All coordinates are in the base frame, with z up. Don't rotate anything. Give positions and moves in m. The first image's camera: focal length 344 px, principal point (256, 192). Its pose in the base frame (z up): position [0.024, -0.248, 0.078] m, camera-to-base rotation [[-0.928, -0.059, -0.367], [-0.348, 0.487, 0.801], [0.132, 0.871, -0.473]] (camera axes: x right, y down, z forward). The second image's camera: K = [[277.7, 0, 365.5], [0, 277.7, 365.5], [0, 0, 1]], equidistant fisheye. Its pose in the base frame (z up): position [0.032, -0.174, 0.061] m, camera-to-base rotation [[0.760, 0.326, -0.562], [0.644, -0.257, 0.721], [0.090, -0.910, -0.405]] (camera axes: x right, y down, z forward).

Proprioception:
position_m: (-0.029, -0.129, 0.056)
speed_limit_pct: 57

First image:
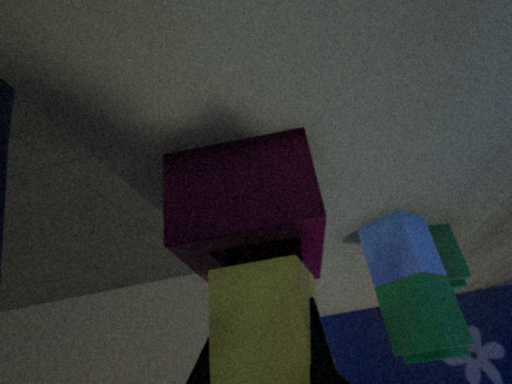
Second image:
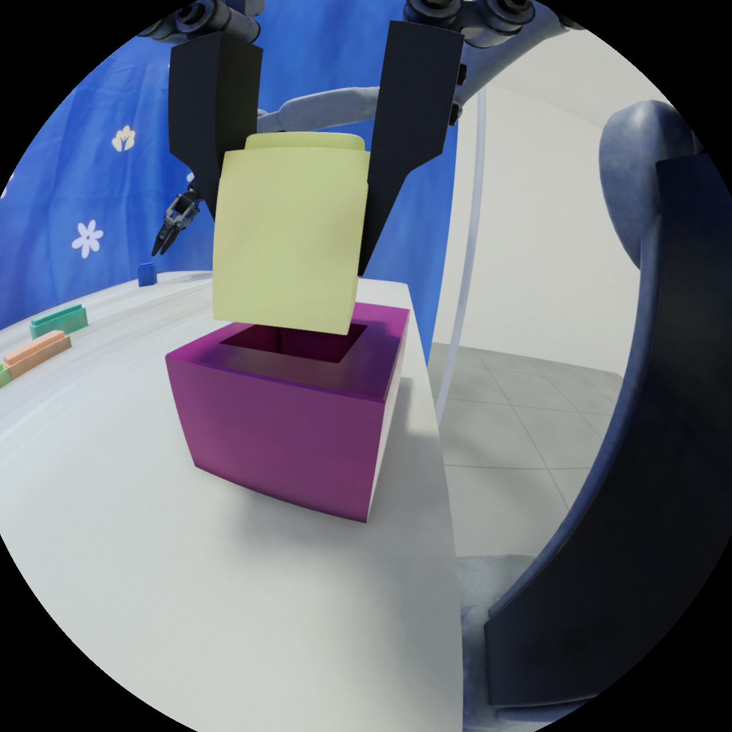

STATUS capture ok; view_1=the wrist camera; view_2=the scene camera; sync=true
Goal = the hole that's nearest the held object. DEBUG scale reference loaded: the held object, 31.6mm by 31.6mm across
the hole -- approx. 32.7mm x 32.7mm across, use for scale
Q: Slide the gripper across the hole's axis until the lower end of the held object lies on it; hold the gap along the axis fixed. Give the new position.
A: (-0.029, -0.127, 0.056)
